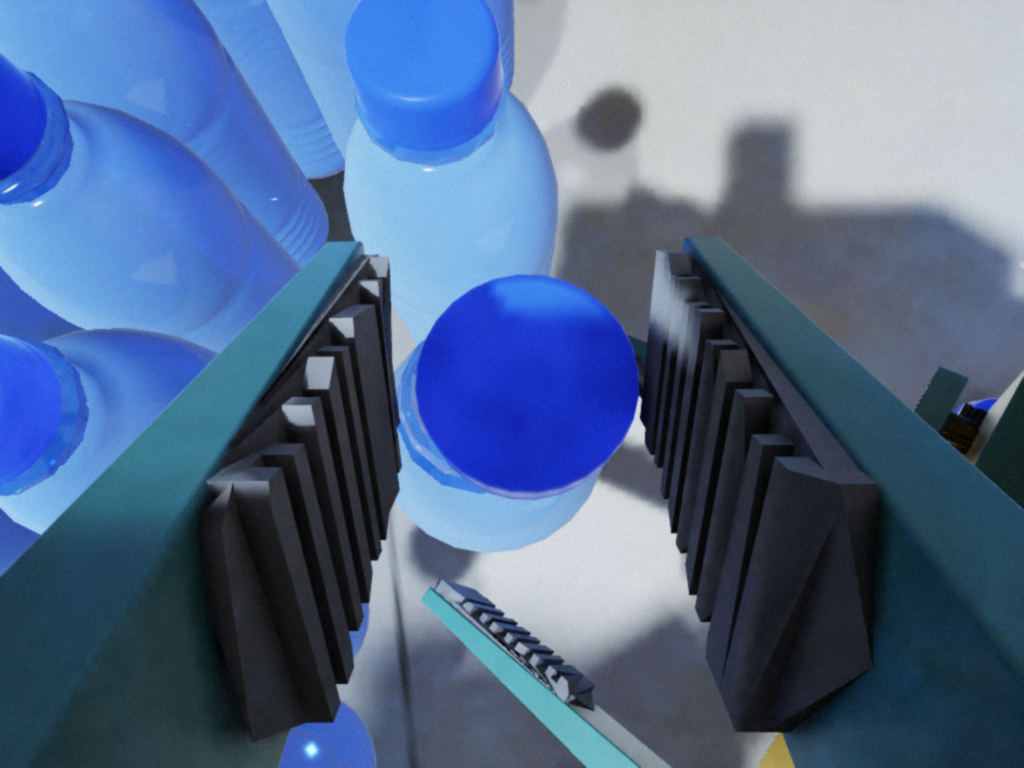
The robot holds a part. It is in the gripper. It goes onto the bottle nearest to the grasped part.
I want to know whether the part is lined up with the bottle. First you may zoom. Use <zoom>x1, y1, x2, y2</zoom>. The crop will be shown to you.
<zoom>420, 220, 800, 600</zoom>
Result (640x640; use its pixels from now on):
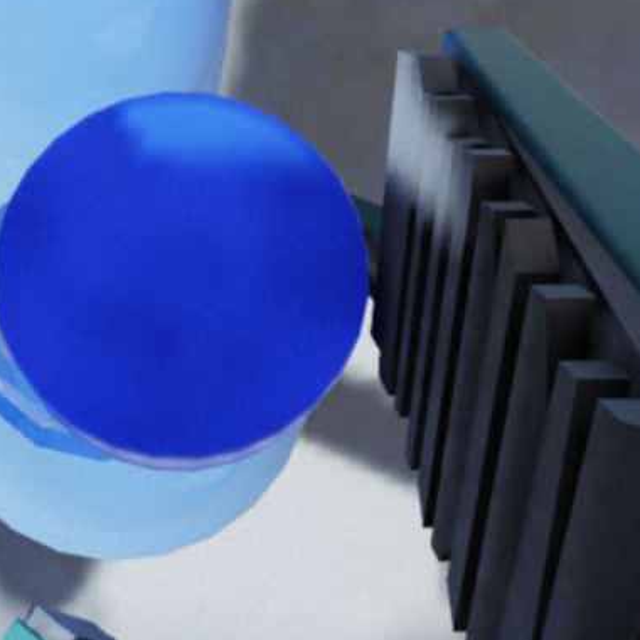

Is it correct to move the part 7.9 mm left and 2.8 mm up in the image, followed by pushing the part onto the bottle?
Yes. It's already straight, so go ahead.
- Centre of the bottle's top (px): [93, 287]
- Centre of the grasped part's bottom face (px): [179, 299]
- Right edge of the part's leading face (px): [349, 298]
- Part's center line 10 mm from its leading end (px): [179, 274]
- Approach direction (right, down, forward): [0.01, 0.19, 0.98]

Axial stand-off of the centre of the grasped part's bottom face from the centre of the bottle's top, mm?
Unclear when looking along the axis: probably 8 to 19 mm. A look from the side would settle it.
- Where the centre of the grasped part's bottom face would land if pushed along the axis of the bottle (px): [177, 316]
